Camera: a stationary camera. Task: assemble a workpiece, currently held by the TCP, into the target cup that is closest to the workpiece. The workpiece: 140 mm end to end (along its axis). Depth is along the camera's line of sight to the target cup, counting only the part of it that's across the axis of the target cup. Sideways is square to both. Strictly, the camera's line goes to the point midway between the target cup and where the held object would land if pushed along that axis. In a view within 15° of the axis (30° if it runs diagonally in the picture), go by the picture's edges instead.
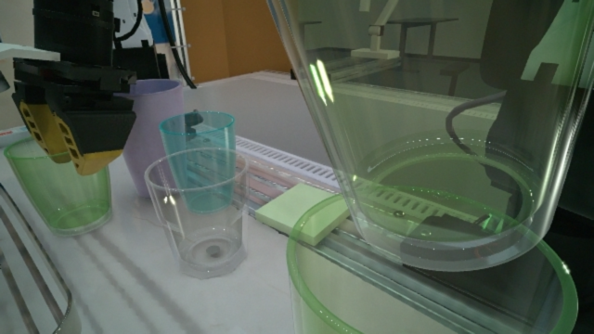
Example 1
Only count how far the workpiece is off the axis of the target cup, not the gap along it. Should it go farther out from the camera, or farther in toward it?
Farther in toward the camera, 14 mm.
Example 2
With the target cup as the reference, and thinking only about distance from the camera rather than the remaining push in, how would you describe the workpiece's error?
Further from the camera than the target
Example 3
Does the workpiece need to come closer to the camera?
Yes.
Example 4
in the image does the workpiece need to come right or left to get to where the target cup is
left
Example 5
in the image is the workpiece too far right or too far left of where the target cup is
too far right
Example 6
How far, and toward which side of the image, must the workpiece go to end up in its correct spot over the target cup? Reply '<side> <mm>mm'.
left 5mm
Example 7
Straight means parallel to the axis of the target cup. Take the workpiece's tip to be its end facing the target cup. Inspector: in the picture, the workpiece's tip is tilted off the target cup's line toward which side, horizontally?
Right
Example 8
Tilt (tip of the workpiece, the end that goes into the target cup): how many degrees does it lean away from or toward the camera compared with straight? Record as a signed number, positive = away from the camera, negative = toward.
11°
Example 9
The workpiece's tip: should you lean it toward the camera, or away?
toward
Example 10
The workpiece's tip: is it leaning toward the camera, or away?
away
